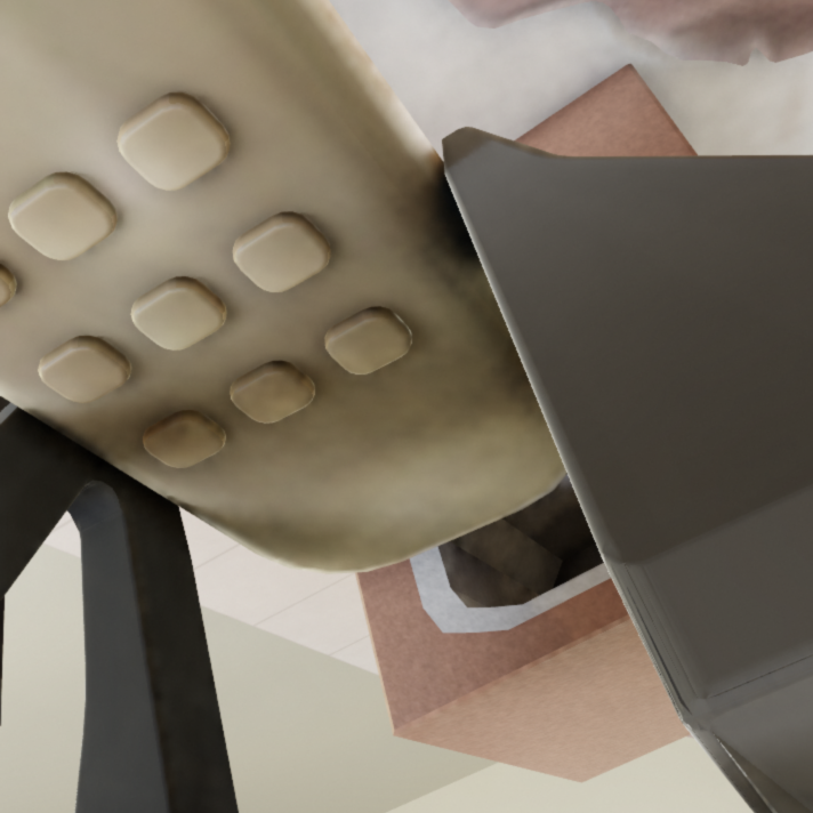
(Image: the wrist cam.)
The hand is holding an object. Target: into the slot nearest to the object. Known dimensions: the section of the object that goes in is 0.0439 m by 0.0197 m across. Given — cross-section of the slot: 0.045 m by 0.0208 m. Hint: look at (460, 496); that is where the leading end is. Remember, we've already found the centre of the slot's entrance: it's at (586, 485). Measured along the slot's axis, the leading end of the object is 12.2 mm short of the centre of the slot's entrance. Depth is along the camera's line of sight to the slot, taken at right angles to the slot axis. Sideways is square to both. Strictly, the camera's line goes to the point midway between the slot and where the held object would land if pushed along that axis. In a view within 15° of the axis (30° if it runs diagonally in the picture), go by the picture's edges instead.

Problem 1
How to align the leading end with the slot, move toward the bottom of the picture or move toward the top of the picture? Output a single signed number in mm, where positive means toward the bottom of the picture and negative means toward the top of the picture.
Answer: -10.8
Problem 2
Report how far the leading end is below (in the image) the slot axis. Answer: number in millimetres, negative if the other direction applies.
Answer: 10.8
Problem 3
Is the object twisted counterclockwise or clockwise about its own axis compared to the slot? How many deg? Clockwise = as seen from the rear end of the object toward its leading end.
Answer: clockwise, 5°
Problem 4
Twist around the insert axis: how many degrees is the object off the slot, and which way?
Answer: 5°, clockwise
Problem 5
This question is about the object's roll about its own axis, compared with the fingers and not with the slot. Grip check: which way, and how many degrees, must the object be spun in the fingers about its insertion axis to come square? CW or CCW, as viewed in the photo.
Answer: CCW 6°
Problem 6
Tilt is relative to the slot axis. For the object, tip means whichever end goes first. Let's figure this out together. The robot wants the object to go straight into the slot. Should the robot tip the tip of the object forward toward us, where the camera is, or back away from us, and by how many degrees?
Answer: Back away from us, 7 degrees.
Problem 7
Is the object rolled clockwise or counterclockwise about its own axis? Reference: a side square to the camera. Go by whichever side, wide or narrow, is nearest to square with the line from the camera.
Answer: clockwise
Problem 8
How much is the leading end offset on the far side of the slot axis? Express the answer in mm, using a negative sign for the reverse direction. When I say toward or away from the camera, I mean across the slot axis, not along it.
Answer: 6.1
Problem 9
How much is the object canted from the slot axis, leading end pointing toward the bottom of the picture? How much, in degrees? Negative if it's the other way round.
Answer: 5
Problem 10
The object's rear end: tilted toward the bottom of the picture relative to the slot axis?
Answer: no
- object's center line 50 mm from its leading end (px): (170, 232)
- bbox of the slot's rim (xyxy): [434, 360, 760, 607]
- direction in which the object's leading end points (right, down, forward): [0.52, 0.55, 0.66]
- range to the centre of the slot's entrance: 12.0 cm
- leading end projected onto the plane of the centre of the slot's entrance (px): (504, 526)
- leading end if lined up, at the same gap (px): (547, 450)
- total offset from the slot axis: 12.4 mm
